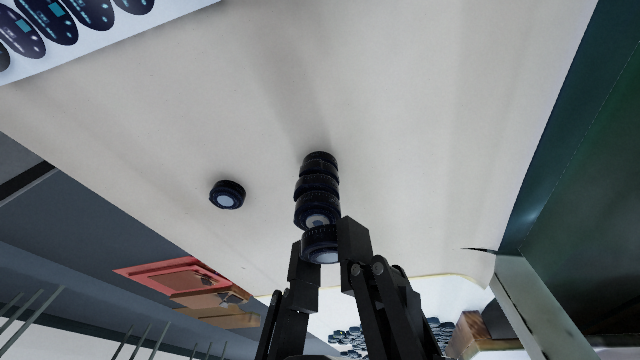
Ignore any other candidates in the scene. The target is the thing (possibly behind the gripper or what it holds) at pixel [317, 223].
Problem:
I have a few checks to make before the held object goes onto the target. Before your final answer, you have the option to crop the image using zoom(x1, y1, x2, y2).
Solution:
zoom(280, 170, 380, 270)
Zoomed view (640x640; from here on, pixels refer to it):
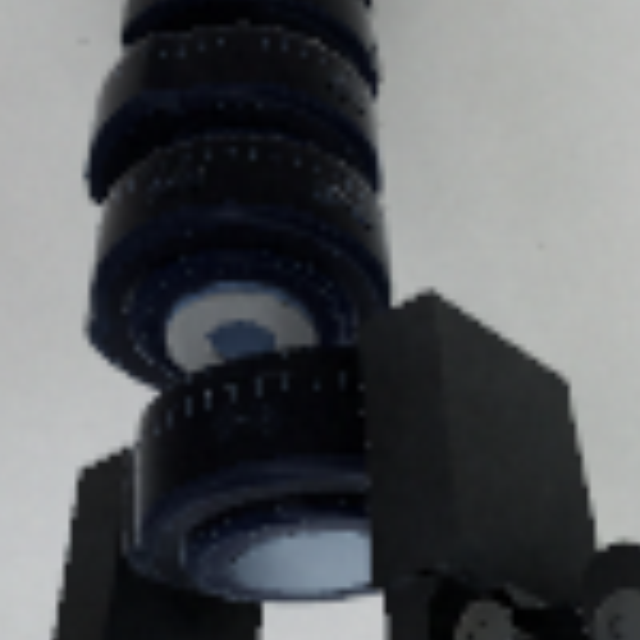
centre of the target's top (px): (240, 344)
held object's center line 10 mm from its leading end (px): (307, 541)
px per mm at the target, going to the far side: 6.4
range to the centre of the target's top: 12.3 cm
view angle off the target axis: 54°
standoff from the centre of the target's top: 10.0 mm
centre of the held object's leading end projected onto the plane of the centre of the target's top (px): (297, 332)
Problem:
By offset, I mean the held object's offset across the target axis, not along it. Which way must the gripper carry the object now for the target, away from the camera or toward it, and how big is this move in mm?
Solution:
Away from the camera, 2.0 mm.
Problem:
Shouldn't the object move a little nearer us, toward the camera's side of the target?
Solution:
No
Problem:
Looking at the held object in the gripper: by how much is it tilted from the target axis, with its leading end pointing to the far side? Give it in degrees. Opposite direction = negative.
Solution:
-8
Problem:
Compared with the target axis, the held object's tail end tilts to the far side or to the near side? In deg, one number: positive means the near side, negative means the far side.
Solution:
-8
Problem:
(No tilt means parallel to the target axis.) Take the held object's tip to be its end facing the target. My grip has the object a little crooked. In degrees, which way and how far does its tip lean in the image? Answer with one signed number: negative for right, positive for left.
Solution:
4°
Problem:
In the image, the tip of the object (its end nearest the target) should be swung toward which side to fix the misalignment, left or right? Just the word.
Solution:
right
